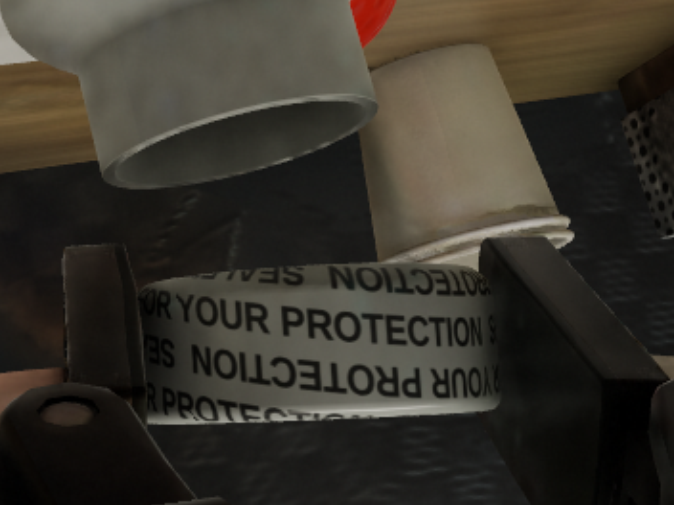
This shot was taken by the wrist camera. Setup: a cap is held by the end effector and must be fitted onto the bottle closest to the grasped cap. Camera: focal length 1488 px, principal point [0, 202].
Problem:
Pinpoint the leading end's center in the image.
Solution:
[304, 279]
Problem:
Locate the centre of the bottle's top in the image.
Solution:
[239, 146]
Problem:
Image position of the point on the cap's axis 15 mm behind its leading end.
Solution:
[313, 415]
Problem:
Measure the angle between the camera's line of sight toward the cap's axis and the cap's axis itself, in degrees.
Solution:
86°
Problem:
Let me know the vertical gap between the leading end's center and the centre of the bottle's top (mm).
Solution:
16.5 mm
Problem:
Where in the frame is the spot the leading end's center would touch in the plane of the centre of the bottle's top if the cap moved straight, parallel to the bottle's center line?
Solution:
[267, 140]
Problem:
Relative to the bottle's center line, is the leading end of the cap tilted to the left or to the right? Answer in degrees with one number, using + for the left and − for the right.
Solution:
-11
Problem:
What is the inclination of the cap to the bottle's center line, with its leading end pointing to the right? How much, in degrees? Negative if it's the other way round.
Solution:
11
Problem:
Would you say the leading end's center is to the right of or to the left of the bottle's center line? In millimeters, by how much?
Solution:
Right, 3.2 mm
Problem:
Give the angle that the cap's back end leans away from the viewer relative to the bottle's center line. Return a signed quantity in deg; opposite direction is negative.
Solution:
3
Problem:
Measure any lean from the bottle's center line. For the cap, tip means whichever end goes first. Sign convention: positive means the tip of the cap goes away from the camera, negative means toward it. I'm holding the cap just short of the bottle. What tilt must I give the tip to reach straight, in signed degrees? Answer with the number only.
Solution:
3
